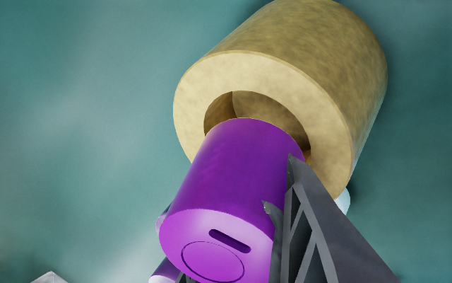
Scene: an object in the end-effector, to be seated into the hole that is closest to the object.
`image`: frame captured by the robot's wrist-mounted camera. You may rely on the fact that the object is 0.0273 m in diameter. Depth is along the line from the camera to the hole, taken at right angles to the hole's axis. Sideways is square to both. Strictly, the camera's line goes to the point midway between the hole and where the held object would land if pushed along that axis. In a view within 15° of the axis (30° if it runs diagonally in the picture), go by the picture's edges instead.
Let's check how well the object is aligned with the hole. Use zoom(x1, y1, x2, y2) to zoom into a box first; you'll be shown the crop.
zoom(160, 43, 400, 283)
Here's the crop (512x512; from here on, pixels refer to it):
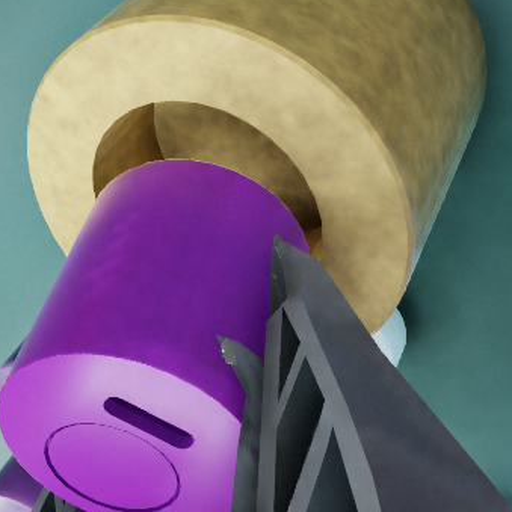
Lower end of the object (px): [197, 249]
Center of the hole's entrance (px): [201, 212]
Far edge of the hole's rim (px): [152, 280]
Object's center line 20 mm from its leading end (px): [153, 373]
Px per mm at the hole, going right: 8.0
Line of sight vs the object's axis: 44°
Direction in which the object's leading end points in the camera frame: [0.27, -0.62, 0.73]
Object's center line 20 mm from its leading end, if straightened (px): [118, 358]
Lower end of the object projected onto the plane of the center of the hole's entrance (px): [215, 224]
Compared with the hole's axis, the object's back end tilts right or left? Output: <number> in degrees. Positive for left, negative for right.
-11
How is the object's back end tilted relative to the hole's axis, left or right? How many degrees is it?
11° right
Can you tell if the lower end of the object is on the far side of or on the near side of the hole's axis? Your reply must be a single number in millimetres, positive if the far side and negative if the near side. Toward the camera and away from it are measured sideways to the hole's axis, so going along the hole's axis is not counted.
0.2
